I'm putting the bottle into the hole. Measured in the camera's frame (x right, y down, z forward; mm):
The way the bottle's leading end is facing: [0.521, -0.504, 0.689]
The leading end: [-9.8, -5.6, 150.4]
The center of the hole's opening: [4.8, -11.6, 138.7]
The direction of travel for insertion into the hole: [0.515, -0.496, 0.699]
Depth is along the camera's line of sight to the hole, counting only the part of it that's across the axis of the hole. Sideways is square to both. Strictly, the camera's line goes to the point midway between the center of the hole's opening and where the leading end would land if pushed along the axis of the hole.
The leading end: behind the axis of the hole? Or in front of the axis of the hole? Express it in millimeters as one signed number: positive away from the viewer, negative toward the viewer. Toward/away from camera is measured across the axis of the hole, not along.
+19

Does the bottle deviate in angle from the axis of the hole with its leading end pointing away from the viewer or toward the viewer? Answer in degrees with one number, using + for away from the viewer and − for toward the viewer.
-1

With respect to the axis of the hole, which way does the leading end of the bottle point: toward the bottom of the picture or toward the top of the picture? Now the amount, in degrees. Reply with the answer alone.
0°
